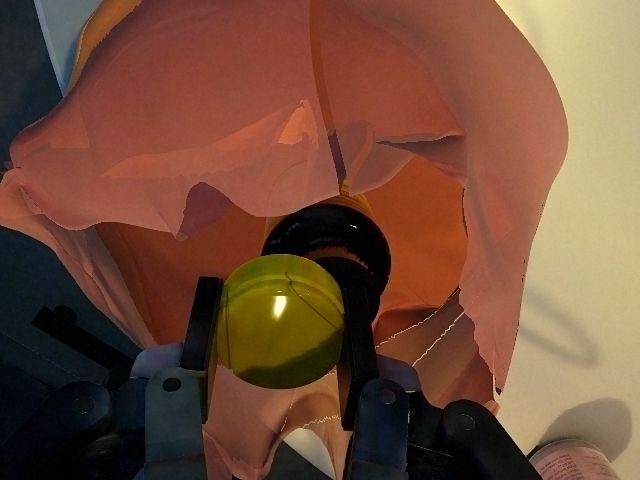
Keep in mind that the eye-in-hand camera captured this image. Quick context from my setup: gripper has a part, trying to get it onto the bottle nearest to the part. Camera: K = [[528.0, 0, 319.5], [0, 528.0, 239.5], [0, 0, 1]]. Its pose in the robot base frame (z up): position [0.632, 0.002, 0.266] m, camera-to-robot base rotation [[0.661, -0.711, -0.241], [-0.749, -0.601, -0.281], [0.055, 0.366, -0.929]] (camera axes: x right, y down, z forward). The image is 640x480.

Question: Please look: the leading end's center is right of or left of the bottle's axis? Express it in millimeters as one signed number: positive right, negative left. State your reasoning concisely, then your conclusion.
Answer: Leading end at (281, 307), bottle at (331, 301)
Gap along the axis ≈ 4.7 mm
Pushed straight on, it lands at (281, 300)
Its miss has a component of 49.5 px left
Scale that way ≈ 3.04 px/mm
Offset = 49.5 / 3.04 = 16.3 mm
Final answer: -16.3
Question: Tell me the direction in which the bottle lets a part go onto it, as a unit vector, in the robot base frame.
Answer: [0.00, 0.00, -1.00]
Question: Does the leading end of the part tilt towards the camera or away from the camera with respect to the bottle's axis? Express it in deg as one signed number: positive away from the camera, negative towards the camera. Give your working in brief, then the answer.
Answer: If it were straight, the part would be seen about 29° from end-on
It's seen about 36° from end-on
Its rear end leans 36 - 29 = 7° away from the camera, so its leading end points towards the camera
Final answer: -7
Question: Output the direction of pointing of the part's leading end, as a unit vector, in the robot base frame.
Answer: [0.10, 0.07, -0.99]
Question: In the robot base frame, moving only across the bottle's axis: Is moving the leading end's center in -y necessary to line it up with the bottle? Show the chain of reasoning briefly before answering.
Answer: Move right ≈ 16.3 mm, along [0.70, -0.72, 0.00]
Move away from the camera ≈ 1.6 mm, along [-0.72, -0.70, 0.00]
y: 16.3 × -0.72 + 1.6 × -0.7 = -12.9 mm
Final answer: yes
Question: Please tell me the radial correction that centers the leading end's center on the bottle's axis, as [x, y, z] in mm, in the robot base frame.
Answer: [10.2, -12.8, 0.0]
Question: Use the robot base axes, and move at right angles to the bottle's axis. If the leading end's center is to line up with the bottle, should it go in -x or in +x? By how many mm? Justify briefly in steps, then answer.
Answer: Move right ≈ 16.3 mm, along [0.70, -0.72, 0.00]
Move away from the camera ≈ 1.6 mm, along [-0.72, -0.70, 0.00]
x: 16.3 × 0.7 + 1.6 × -0.72 = 10.3 mm
Final answer: +x, 10.3 mm
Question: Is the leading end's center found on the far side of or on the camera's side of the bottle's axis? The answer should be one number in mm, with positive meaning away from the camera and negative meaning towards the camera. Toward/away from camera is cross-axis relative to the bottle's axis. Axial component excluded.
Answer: -1.6
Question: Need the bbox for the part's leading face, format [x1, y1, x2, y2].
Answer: [219, 254, 343, 355]
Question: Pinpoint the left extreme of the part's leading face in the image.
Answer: (219, 311)
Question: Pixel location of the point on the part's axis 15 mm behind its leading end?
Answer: (280, 337)
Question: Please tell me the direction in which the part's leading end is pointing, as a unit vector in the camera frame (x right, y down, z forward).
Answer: [-0.04, -0.48, 0.88]
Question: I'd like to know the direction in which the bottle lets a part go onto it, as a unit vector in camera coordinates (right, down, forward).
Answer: [-0.05, -0.37, 0.93]
